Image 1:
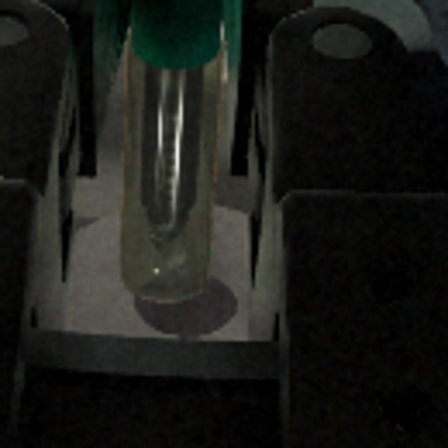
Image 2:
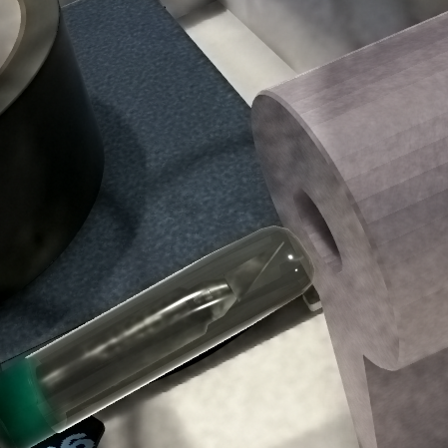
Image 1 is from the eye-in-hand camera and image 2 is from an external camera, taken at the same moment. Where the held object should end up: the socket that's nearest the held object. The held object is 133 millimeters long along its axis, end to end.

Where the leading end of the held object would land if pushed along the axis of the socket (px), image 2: (326, 237)
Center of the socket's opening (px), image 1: (185, 302)
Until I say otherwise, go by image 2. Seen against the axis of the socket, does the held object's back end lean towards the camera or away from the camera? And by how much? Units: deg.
Away, 5.9 degrees
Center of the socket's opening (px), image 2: (316, 228)
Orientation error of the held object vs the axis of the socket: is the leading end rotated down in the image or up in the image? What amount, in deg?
Up, 5.2 degrees
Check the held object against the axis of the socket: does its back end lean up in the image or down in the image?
Down
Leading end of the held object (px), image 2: (303, 247)
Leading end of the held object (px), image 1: (163, 294)
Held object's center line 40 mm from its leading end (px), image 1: (174, 77)
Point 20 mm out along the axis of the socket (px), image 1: (193, 218)
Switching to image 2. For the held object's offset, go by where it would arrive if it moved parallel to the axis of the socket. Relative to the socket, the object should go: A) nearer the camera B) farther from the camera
B
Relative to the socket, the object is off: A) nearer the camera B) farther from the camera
A
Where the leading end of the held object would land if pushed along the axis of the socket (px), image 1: (162, 309)
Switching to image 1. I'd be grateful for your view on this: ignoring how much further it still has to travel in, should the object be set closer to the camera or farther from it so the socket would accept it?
farther
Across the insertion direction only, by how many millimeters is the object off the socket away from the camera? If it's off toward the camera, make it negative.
-1.7 mm
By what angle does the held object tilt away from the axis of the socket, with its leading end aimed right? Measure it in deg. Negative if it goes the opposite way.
0.6
